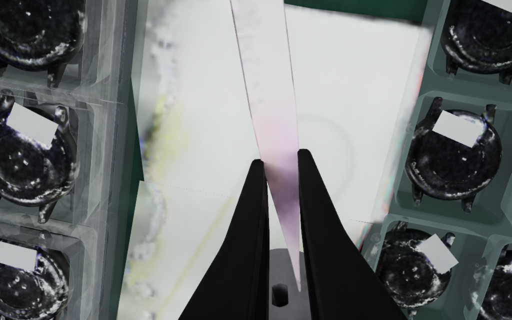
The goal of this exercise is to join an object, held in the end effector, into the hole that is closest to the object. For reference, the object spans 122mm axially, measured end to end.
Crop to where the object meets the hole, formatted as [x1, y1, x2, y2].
[250, 220, 350, 320]
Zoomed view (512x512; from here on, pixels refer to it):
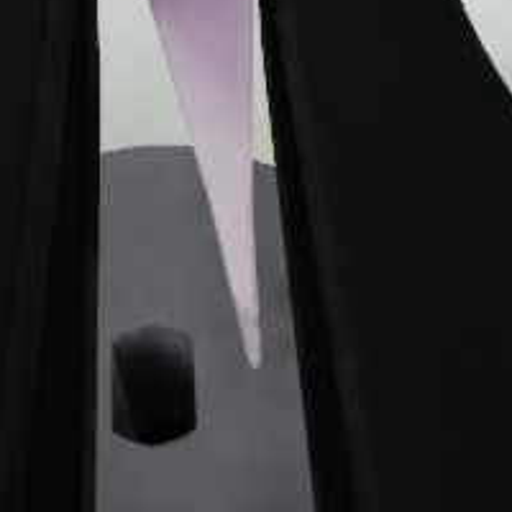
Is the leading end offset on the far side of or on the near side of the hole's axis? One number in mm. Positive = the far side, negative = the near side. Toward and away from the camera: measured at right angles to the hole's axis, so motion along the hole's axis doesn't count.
1.6
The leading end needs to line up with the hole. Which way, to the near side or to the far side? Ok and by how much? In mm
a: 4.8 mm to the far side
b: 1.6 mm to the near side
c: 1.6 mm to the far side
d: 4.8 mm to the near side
b
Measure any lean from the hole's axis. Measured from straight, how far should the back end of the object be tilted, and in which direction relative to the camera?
4°, toward the camera
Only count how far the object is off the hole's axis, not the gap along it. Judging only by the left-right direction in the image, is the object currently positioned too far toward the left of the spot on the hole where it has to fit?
No
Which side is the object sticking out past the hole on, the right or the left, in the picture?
right
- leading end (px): (253, 334)
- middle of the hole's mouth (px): (152, 384)
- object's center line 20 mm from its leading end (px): (232, 193)
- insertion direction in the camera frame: [0.15, 0.68, 0.72]
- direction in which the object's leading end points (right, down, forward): [0.15, 0.73, 0.67]
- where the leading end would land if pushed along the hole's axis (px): (255, 345)
